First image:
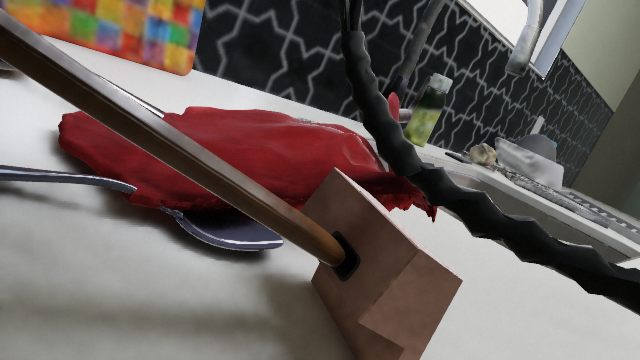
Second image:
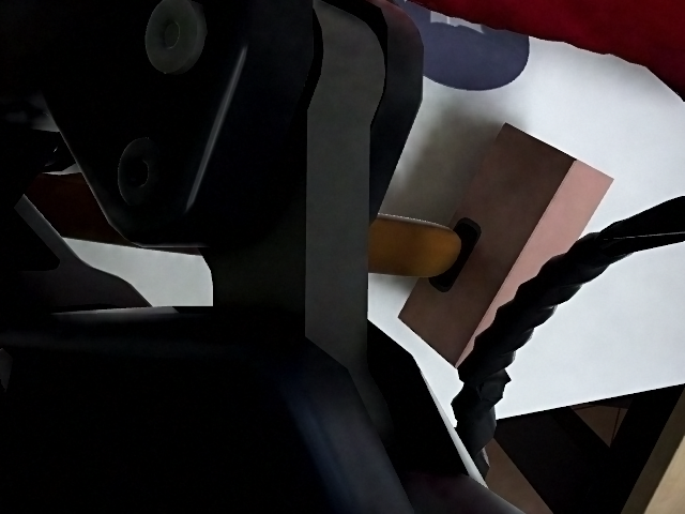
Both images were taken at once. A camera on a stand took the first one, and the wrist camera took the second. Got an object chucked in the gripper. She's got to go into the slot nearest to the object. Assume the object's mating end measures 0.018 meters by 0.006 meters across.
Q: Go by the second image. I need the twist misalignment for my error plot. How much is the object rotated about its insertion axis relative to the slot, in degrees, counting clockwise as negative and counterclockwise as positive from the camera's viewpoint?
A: -5°
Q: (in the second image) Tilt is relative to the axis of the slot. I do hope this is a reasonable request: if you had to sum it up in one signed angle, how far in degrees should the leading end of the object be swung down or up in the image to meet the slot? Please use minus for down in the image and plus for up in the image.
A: -5°
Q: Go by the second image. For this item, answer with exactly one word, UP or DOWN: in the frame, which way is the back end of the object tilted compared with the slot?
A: DOWN
